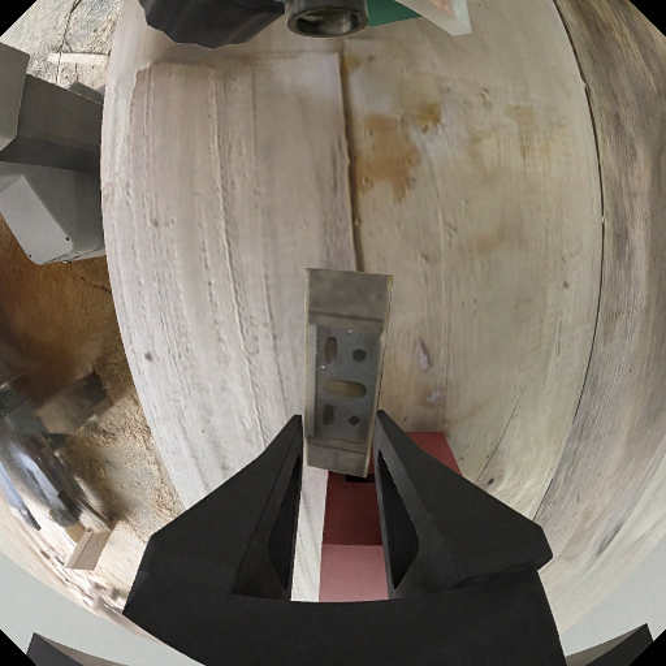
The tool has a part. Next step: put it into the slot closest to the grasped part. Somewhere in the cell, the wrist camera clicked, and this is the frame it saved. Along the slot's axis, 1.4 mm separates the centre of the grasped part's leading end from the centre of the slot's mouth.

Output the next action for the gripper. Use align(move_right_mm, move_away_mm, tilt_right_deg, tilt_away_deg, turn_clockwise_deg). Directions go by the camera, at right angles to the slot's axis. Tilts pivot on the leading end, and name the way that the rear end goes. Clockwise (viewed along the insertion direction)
align(19.3, -0.7, 0, 4, -11)
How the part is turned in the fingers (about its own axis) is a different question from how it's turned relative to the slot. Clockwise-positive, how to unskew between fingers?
-14°
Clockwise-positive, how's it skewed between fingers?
+14°
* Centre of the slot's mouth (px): (380, 478)
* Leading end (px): (335, 469)
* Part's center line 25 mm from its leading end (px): (339, 424)
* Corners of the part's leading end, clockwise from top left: (306, 460), (367, 472), (366, 478), (304, 465)
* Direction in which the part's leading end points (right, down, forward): [-0.05, 0.93, 0.36]
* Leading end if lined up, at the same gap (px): (381, 476)
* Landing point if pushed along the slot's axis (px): (335, 471)
